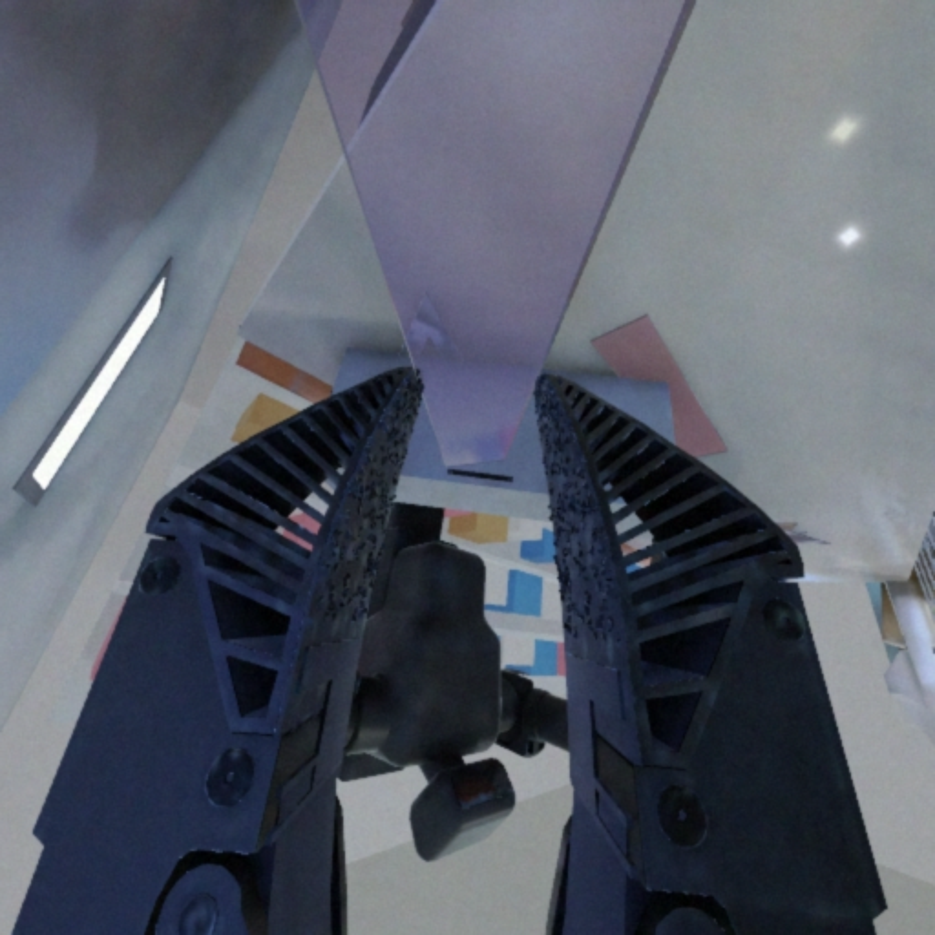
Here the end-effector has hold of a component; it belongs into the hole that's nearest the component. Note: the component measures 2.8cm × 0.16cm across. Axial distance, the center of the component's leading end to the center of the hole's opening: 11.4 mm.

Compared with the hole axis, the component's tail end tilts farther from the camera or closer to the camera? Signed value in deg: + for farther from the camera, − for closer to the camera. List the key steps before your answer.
If it were straight, the component would be seen about 24° from end-on
It's seen about 13° from end-on
Its tail end leans 24 - 13 = 11° closer to the camera, so its leading end points farther from the camera
Final answer: -11

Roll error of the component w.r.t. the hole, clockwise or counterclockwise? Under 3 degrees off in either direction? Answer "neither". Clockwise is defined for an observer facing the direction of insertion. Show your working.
Across its leading end, its midline runs from (446, 466) to (503, 459)
Matched to the hole, that would run from (446, 459) to (503, 466)
So it's rolled about 15° counterclockwise
Final answer: counterclockwise

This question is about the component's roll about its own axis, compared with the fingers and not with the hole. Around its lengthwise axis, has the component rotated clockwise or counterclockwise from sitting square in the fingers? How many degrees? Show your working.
Across its leading end, its midline runs from (446, 466) to (503, 459)
Square in the fingers, that would run from (445, 461) to (503, 464)
So it's rolled about 11° counterclockwise
Final answer: counterclockwise, 11 degrees
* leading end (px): (474, 463)
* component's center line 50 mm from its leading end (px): (476, 431)
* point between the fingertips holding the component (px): (480, 355)
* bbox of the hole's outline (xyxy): [451, 469, 508, 481]
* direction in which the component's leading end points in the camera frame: [0.01, 0.21, 0.98]
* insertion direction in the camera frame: [0.00, 0.40, 0.92]
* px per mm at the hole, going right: 2.0
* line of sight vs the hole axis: 22 degrees
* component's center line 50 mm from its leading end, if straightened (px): (478, 405)
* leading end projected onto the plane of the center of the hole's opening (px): (474, 472)
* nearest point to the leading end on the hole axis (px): (480, 466)
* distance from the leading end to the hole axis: 3.3 mm
